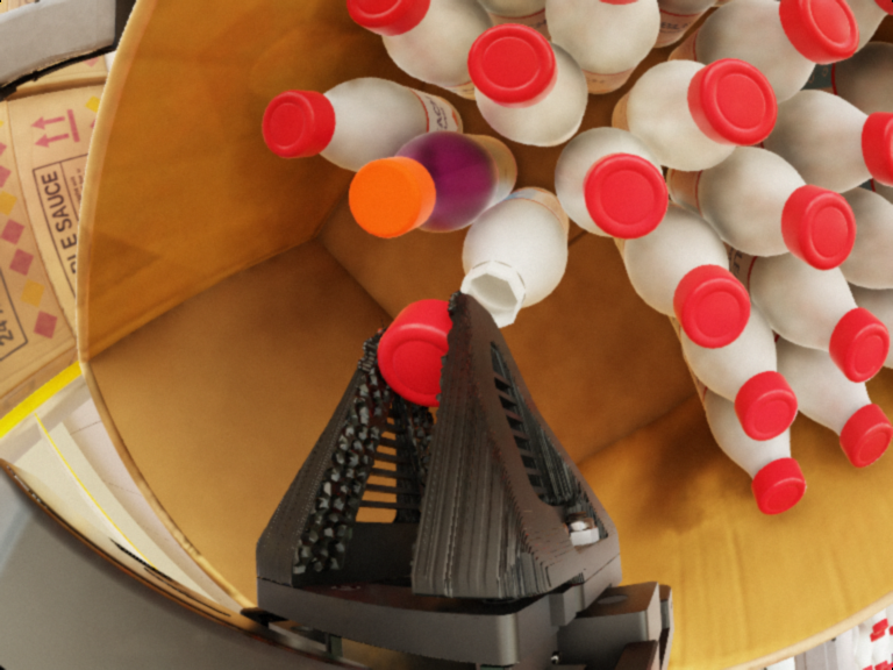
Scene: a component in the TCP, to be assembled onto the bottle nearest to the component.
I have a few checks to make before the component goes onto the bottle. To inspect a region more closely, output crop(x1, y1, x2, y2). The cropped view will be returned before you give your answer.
crop(370, 220, 580, 430)
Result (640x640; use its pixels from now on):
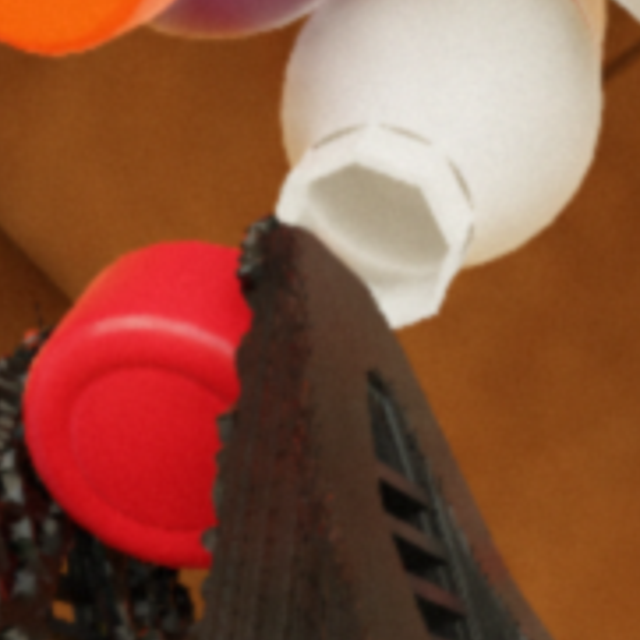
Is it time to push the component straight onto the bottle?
Not yet. Swing the component's tail end 2 degrees toward the top of the picture, pivoting on its leading end. Move the component 9.3 mm right and 2.9 mm toward the top of the picture. Then push it straight on.
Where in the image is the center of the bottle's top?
(361, 246)
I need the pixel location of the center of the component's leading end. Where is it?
(205, 374)
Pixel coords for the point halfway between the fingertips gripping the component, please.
(186, 304)
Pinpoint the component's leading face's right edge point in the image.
(350, 395)
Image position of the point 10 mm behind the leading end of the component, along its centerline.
(174, 429)
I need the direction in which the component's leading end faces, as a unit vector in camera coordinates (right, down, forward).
[0.28, -0.49, 0.83]
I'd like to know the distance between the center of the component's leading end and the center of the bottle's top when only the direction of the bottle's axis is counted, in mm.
30.1
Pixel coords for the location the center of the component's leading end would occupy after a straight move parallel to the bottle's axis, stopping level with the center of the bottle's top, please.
(286, 259)
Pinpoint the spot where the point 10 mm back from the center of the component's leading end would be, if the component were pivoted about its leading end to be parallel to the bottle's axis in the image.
(170, 425)
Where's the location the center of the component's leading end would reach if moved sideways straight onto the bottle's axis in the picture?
(296, 362)
